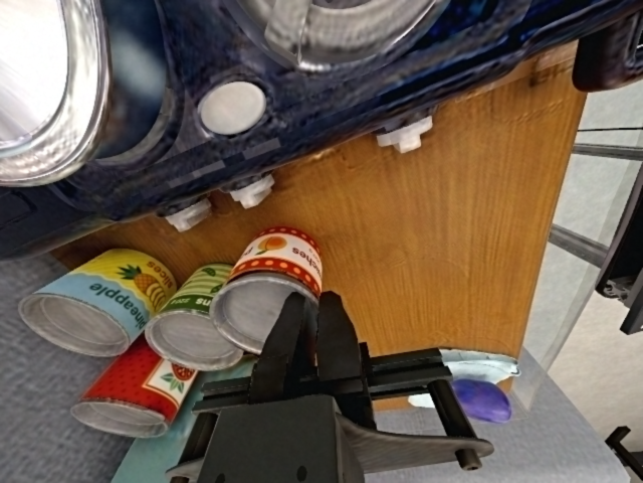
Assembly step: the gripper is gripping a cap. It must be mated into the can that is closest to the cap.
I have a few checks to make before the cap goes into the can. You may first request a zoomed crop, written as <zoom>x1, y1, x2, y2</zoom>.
<zoom>200, 180, 410, 390</zoom>
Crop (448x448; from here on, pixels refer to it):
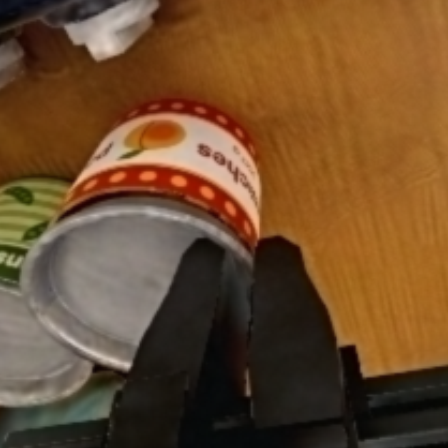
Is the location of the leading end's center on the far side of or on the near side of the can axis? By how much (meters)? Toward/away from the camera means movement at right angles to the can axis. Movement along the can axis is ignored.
near side, 0.004 m
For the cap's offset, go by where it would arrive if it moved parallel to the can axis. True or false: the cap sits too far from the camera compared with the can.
False
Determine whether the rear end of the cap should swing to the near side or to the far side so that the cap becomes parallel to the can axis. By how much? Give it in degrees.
0°
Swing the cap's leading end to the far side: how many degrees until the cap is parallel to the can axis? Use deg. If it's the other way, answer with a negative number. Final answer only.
0
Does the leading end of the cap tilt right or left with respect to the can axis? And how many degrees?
0°
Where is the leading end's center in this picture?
(153, 278)
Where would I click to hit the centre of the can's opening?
(150, 272)
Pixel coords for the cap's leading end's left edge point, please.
(47, 252)
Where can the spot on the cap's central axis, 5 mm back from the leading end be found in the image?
(149, 292)
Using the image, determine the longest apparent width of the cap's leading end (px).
212 px
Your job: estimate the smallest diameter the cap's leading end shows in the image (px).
144 px
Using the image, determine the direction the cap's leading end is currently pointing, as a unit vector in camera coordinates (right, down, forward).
[0.01, -0.49, 0.87]
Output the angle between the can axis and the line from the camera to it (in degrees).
50°
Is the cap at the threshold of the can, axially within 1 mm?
no
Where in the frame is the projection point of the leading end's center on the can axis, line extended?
(146, 285)
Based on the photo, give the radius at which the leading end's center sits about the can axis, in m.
0.004 m
